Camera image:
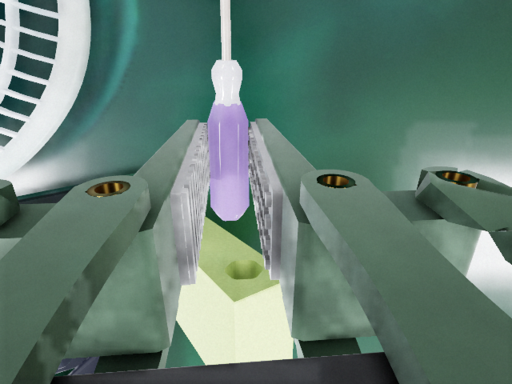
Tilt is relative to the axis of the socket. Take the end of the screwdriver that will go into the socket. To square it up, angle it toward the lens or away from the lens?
Toward the lens

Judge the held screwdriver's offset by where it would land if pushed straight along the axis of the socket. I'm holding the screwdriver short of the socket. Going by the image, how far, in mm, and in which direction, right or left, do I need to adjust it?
5.4 mm, right

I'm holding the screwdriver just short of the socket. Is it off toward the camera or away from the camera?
It's off away from the camera.

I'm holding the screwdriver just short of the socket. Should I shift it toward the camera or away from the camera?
I should shift it toward the camera.

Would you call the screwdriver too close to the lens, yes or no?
No
